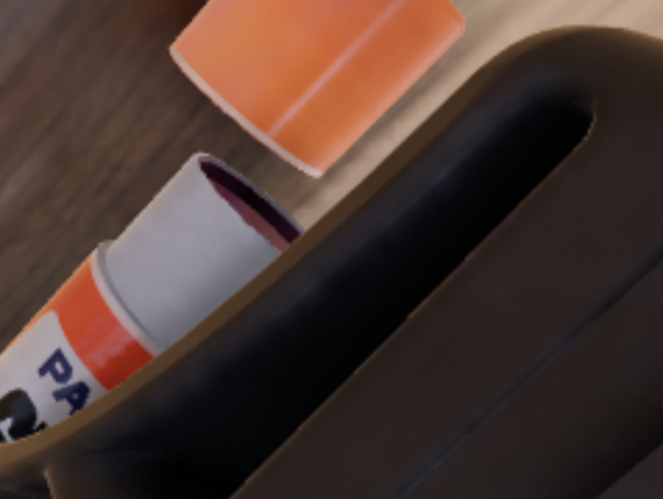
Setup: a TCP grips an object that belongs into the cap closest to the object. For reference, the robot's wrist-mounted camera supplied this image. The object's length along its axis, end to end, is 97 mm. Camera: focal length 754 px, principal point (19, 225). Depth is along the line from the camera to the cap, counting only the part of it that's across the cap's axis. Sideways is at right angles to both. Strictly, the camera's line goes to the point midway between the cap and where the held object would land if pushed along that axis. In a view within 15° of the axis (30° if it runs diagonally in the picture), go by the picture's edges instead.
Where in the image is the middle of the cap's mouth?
(243, 111)
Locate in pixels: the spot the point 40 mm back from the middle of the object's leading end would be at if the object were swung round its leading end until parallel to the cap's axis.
(74, 404)
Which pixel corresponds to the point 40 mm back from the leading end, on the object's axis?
(74, 406)
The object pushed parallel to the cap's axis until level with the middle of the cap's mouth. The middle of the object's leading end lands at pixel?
(304, 177)
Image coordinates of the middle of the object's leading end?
(266, 214)
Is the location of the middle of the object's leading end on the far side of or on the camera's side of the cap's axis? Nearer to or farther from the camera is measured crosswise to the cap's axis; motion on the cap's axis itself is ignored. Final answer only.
camera's side
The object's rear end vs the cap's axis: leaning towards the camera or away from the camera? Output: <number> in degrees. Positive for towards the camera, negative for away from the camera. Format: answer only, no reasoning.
0
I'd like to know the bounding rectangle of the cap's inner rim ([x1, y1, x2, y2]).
[173, 53, 313, 172]
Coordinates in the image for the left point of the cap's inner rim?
(175, 52)
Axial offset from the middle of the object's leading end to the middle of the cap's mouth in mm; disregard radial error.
6.5 mm
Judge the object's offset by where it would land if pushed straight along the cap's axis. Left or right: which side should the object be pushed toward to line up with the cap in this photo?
left
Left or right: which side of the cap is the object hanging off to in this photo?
right
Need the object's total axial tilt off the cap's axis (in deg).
0°
